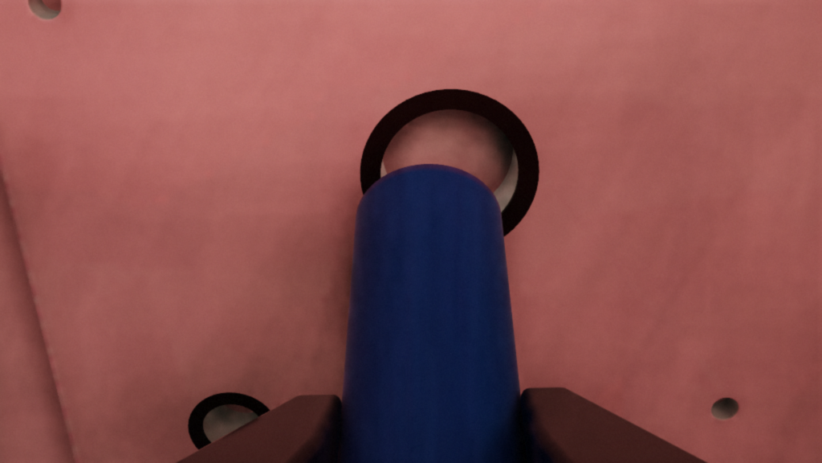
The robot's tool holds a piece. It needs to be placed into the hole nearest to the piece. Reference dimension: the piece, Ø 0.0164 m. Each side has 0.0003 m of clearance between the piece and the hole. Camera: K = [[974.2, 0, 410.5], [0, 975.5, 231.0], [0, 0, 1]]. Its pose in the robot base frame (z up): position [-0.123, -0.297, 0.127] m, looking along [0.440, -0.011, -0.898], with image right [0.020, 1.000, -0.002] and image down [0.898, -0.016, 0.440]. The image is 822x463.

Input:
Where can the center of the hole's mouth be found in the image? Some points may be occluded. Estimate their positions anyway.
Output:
(449, 175)

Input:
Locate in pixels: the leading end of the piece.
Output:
(428, 220)

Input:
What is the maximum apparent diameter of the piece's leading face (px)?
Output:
146 px

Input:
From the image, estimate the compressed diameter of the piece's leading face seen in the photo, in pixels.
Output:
112 px

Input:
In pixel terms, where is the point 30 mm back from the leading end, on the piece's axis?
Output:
(431, 434)

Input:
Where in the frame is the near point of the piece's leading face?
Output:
(424, 161)

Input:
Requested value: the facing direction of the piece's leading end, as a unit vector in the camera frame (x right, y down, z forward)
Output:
[0.00, -0.64, 0.77]

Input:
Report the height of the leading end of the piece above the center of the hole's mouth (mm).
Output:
12.6 mm

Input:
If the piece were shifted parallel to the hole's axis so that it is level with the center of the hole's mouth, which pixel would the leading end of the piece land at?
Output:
(427, 176)

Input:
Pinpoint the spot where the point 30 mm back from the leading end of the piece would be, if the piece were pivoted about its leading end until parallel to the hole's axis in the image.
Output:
(433, 372)

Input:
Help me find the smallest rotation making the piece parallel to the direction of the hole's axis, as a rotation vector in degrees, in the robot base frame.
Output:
[0, -14, 0]

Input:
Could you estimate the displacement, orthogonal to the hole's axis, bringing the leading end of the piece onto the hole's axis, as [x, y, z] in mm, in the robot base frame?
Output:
[-0.1, 2.8, 0.0]

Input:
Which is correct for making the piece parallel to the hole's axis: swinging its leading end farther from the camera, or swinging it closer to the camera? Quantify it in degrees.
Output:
farther, 13.9 degrees
